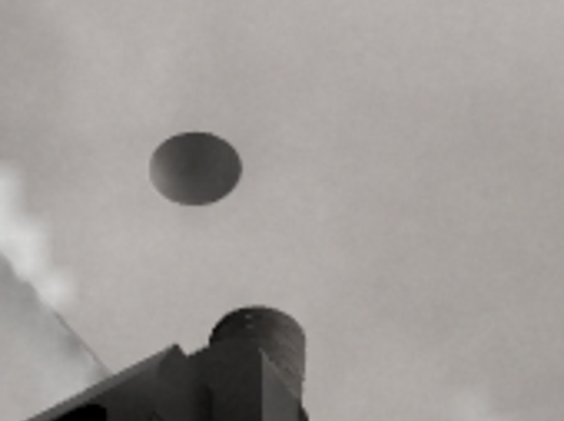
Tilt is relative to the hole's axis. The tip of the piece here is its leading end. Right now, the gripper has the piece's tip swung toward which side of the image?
Right

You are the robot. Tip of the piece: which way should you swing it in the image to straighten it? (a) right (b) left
b

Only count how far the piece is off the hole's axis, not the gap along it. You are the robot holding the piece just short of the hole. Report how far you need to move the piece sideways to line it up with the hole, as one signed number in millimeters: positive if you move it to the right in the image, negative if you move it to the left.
-5 mm

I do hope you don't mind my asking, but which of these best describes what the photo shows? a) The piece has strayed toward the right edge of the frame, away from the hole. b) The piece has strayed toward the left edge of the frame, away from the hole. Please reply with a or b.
a

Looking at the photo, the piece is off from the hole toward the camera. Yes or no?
Yes

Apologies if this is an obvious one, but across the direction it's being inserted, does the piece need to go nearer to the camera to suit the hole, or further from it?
further

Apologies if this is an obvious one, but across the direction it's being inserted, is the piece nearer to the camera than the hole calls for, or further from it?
nearer
